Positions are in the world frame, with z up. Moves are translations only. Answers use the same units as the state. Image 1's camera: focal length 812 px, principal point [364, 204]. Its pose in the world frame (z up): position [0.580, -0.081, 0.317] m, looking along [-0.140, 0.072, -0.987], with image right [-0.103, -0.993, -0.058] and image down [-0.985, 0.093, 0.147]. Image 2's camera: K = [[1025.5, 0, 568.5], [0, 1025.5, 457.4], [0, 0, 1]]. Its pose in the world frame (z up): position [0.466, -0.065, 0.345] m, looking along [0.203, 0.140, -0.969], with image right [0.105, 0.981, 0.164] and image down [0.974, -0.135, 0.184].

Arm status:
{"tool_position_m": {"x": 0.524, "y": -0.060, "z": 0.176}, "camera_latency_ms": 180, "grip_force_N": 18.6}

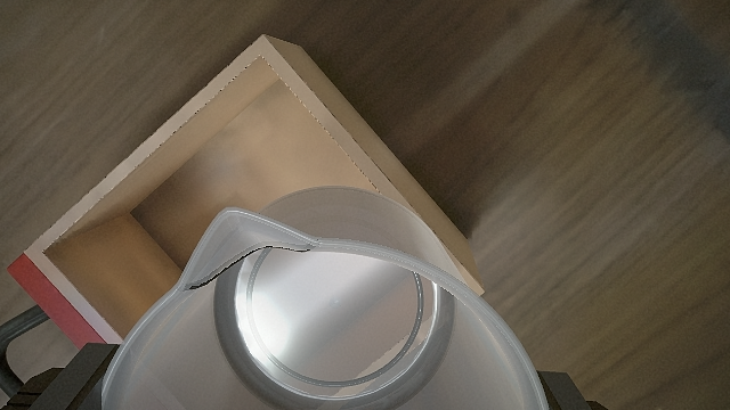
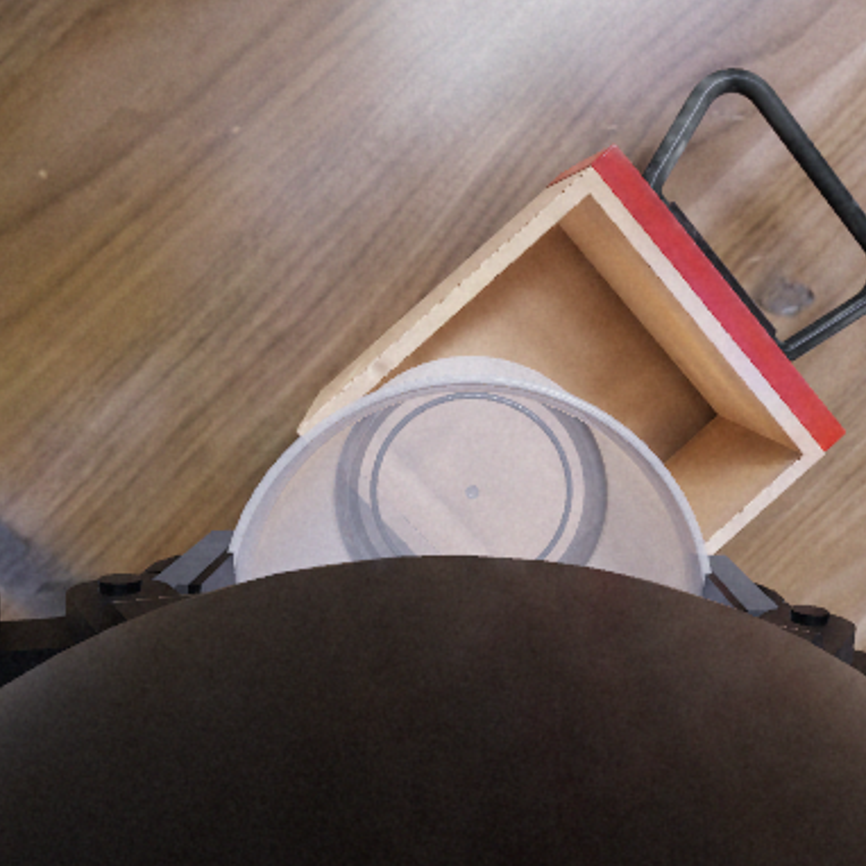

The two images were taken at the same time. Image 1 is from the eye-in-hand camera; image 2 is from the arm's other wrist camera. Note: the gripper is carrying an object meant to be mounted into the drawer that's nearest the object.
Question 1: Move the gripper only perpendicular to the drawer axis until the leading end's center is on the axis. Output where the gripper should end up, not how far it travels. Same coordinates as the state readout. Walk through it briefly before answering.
Now at {"x": 0.524, "y": -0.060, "z": 0.176}
Move by {"x": 0.001, "y": 0.033, "z": 0.000}
x: 0.524 + 0.001 = 0.525
y: -0.060 + 0.033 = -0.027
z: 0.176 + 0.000 = 0.176
So: {"x": 0.525, "y": -0.027, "z": 0.176}
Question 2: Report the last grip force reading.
18.6 N
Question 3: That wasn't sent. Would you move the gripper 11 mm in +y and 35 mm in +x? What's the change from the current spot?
{"x": 0.035, "y": 0.011, "z": 0.000}
